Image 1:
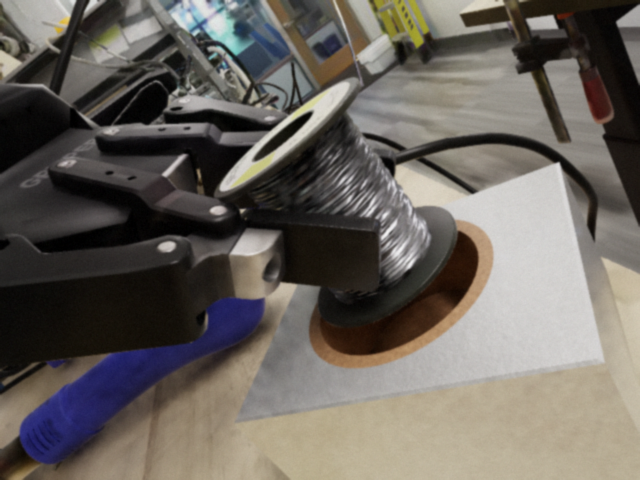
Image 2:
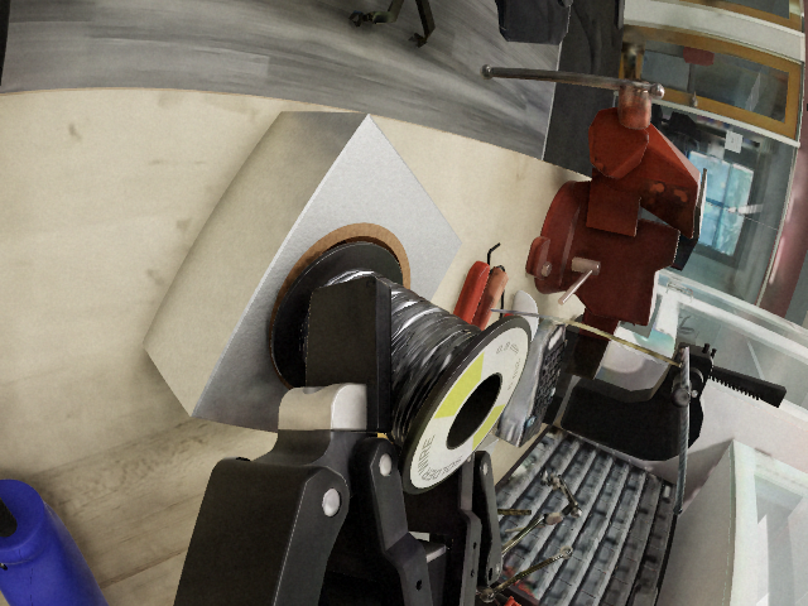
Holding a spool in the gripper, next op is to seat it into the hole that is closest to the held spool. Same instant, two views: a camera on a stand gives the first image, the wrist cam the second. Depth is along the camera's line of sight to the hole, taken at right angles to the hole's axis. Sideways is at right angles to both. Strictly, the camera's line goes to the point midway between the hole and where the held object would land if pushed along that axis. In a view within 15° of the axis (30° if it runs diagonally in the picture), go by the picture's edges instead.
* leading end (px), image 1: [384, 264]
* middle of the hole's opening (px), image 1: [393, 285]
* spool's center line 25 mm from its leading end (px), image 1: [341, 210]
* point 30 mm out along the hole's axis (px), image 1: [346, 215]
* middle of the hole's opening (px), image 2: [349, 315]
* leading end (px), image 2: [342, 320]
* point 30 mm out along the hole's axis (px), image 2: [414, 351]
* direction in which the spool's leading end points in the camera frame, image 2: [-0.72, -0.42, 0.55]
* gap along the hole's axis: 4.1 mm
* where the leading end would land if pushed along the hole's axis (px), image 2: [334, 315]
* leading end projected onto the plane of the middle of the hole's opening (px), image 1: [390, 273]
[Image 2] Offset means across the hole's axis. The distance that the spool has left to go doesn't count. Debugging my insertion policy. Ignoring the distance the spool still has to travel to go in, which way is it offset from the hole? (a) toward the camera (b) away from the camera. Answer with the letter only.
a
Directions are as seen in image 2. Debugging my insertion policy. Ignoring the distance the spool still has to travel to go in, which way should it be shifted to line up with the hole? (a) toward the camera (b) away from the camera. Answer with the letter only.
b
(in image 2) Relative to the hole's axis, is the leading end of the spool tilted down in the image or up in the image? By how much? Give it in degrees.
5° up
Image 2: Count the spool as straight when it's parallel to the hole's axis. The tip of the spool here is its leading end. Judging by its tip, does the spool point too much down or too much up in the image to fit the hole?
up
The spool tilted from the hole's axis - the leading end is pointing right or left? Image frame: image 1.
right
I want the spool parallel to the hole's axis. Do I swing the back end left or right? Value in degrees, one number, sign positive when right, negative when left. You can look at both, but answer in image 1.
4
